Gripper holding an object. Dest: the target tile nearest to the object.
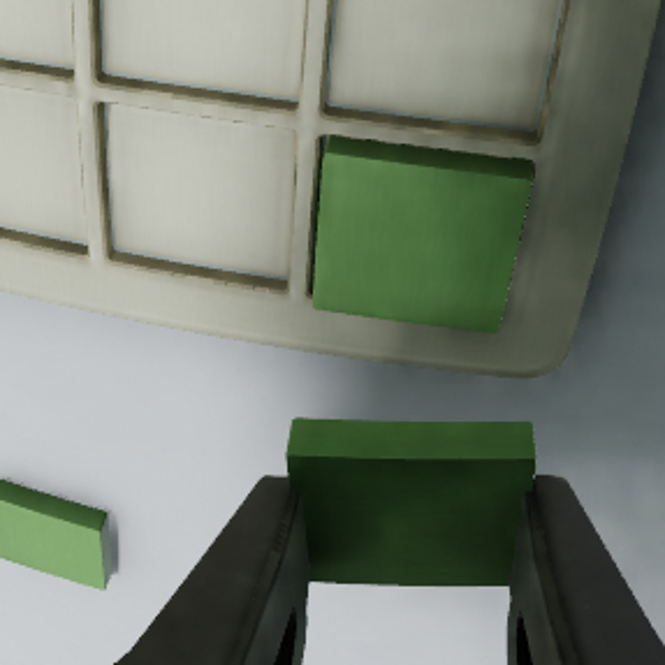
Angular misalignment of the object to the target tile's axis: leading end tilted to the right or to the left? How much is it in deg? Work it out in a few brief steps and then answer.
Leading end at [411, 491]
10 mm back along its center line: [409, 564]
If it were straight, that would be at [404, 563]
The difference has a component of 5.1 px to the right
At about 9.6 px/mm, that's 5.1 / 9.6 = 0.5 mm
Its tail end leans asin(0.5 / 10) = 3° that way, so its leading end points to the left
Answer: Left, 3 degrees

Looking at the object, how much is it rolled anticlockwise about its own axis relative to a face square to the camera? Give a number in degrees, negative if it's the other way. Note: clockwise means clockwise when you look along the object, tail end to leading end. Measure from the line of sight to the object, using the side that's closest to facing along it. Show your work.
Across its leading end, its midline runs from [300, 487] to [523, 491]
Square to the camera, that would run from [299, 486] to [523, 492]
So it's rolled about 1° anticlockwise
Answer: 1

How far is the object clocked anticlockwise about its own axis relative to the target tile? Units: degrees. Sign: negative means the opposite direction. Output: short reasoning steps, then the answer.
Across its leading end, its midline runs from [300, 487] to [523, 491]
Matched to the target tile, that would run from [299, 480] to [521, 498]
So it's rolled about 6° anticlockwise
Answer: 6

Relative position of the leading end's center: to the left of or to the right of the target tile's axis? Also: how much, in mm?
Right, 2.6 mm

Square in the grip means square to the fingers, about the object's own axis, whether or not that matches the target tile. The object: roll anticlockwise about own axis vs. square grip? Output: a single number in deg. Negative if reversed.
1

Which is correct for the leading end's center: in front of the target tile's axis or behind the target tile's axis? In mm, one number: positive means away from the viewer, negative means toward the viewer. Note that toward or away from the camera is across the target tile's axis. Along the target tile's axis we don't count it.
14.4

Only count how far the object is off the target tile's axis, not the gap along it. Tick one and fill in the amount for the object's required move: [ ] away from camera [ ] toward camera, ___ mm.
Toward camera, 14.4 mm

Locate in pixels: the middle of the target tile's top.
[415, 250]

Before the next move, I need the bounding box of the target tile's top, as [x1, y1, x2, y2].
[310, 151, 534, 335]

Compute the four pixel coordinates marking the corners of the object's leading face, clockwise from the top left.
[291, 416], [533, 419], [514, 551], [307, 547]

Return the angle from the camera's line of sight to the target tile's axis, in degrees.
38 degrees

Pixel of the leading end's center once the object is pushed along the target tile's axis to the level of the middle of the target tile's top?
[427, 335]

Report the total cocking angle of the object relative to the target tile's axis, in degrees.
3 degrees

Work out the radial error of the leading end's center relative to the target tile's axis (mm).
14.6 mm
